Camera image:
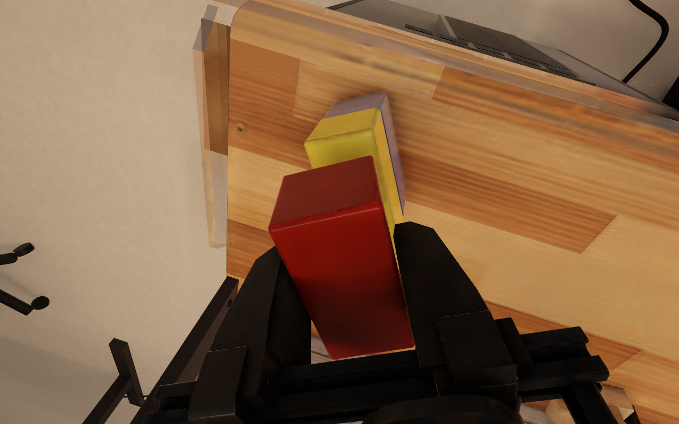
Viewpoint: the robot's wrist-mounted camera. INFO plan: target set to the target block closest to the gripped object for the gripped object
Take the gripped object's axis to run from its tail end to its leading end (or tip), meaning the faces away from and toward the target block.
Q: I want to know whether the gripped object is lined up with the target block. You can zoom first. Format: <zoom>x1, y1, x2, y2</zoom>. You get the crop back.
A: <zoom>230, 110, 490, 370</zoom>
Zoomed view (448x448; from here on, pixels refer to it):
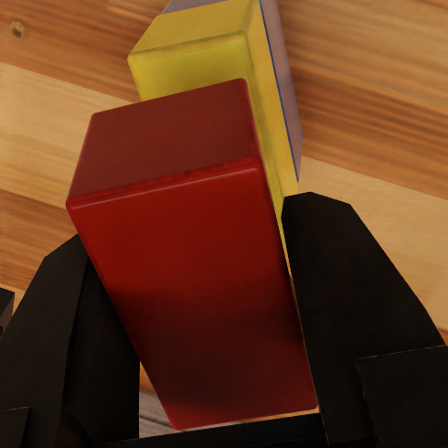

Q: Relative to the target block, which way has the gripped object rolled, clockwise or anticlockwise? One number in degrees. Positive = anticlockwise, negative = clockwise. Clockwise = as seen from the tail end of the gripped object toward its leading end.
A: -0.9

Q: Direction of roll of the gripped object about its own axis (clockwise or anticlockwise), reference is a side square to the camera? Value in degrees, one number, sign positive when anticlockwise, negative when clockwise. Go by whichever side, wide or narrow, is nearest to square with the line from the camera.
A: +12.2

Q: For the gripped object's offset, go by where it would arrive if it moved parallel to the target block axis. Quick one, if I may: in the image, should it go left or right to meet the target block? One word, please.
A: left

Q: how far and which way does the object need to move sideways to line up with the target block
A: 1 mm left

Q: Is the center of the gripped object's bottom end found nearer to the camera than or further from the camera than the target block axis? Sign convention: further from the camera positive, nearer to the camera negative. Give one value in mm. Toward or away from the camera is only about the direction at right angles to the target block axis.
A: -1

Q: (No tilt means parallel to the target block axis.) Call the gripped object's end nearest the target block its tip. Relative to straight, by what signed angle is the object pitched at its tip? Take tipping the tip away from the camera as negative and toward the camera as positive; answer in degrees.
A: -3.2°

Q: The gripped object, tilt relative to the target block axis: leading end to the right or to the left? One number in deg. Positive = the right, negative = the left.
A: -11.2

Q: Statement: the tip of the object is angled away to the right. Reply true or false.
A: false

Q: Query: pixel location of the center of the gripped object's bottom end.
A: (205, 217)

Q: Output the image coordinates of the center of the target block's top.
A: (215, 159)

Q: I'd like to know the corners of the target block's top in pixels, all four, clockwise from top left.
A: (122, 56), (245, 32), (294, 247), (193, 255)

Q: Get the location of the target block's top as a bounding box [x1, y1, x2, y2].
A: [122, 32, 294, 255]

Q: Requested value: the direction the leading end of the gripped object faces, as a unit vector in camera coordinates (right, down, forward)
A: [0.00, -0.56, 0.83]

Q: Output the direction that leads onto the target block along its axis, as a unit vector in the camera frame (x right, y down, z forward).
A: [0.20, -0.56, 0.80]

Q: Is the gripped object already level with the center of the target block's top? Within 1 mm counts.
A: no

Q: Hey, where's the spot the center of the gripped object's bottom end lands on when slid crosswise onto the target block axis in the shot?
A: (197, 217)

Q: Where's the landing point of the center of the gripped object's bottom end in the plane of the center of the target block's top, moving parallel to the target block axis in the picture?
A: (221, 159)
